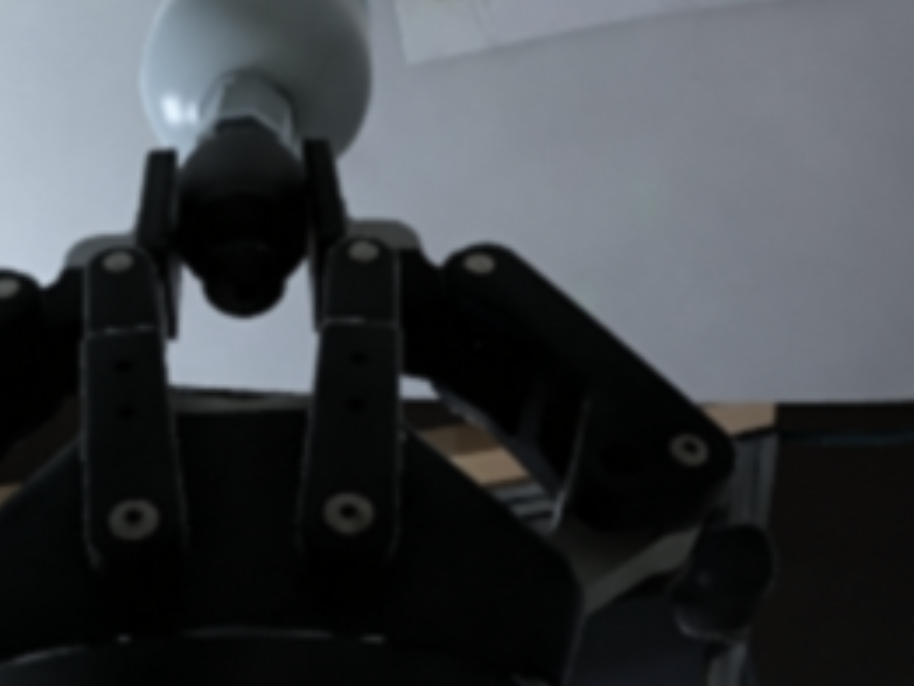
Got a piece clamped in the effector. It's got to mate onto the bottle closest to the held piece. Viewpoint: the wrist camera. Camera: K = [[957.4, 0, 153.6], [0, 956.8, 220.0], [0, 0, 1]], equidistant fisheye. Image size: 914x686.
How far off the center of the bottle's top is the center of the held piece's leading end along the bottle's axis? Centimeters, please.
2.31 cm
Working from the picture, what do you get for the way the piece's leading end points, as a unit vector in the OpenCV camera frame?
[0.06, -0.56, 0.83]
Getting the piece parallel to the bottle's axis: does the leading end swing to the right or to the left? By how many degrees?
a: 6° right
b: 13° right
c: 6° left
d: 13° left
a
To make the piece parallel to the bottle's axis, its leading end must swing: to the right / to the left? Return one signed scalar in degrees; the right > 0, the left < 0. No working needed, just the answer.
6
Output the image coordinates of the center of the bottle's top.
(242, 150)
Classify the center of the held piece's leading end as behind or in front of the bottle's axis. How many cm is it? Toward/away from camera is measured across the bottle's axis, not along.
0.49 cm in front
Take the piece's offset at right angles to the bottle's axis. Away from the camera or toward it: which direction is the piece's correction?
Away from the camera.
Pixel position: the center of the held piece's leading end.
(241, 184)
